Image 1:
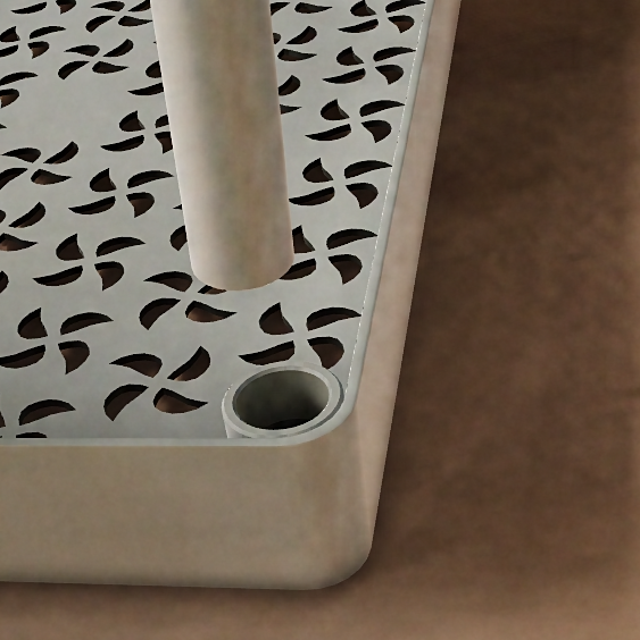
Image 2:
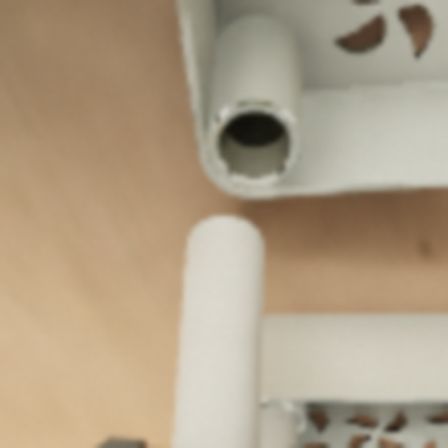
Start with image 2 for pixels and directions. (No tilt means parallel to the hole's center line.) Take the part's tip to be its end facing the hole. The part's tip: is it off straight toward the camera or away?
Toward, by 3°.
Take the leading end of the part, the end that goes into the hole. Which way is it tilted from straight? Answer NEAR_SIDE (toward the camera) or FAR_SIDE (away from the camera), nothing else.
NEAR_SIDE
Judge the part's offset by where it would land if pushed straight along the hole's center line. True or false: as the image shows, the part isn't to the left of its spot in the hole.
False
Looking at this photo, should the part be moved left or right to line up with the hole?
It should be moved right.
